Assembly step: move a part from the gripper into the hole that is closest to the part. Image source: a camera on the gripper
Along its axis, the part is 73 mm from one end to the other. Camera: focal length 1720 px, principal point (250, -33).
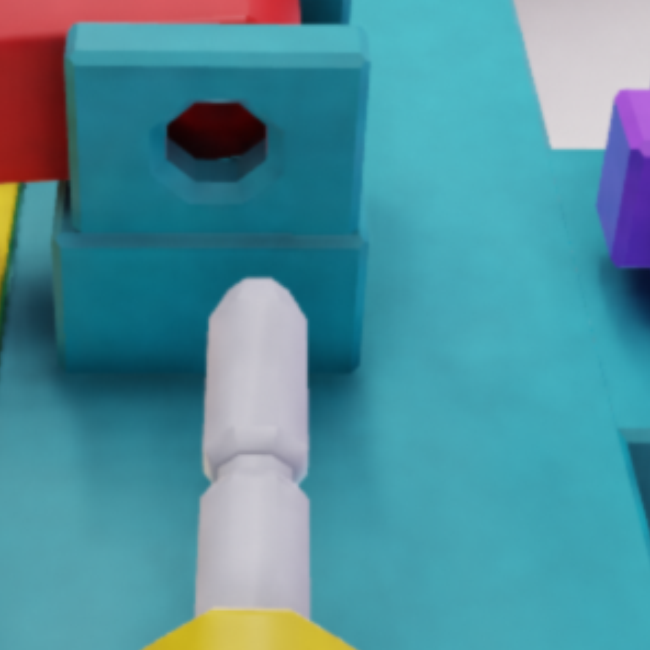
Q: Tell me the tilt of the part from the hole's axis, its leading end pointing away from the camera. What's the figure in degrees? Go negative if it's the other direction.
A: -3

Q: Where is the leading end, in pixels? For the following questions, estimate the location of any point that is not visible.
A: (258, 296)

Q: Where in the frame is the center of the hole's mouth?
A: (217, 151)

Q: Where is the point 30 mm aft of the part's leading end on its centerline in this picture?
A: (252, 616)

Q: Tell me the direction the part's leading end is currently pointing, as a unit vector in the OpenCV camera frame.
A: [0.02, -0.59, 0.80]

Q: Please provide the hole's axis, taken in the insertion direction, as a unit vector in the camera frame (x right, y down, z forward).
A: [0.00, -0.55, 0.84]

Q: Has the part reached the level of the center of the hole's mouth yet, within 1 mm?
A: No

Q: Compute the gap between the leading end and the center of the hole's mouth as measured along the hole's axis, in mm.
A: 19.9 mm

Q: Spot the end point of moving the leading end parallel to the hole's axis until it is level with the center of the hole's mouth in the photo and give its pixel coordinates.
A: (257, 146)

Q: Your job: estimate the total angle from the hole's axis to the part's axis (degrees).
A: 4°
